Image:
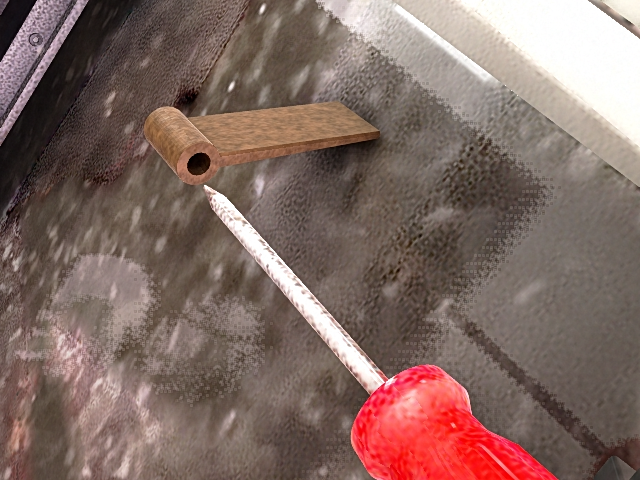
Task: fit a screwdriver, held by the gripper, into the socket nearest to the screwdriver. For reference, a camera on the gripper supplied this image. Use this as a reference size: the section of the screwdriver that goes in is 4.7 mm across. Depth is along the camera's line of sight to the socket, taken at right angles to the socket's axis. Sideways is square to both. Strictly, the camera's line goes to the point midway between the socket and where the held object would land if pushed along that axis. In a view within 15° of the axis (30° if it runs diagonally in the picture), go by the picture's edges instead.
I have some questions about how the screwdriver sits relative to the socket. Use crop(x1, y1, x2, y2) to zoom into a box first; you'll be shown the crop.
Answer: crop(150, 140, 260, 250)
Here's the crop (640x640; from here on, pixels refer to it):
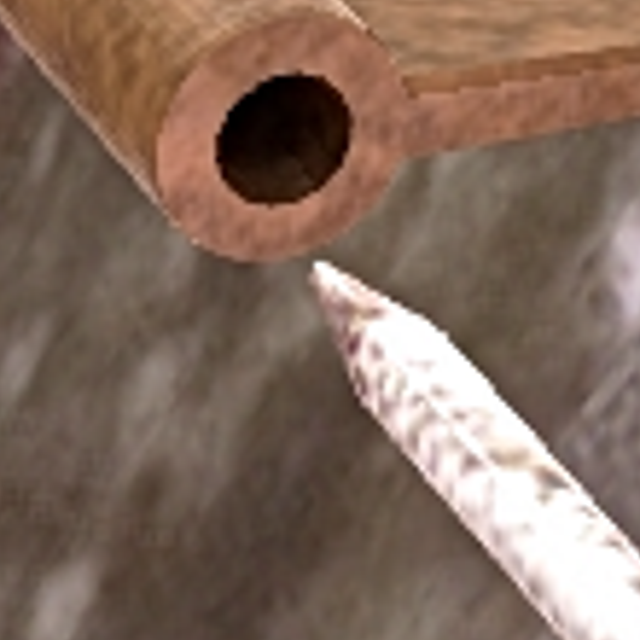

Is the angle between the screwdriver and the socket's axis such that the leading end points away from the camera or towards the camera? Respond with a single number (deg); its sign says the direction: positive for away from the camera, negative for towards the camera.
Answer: -1
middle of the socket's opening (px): [284, 140]
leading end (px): [321, 274]
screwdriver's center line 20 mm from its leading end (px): [504, 488]
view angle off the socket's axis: 36°
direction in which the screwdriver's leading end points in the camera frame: [-0.51, -0.52, 0.69]
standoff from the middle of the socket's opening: 12 mm
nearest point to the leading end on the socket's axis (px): [387, 252]
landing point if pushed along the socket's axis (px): [220, 160]
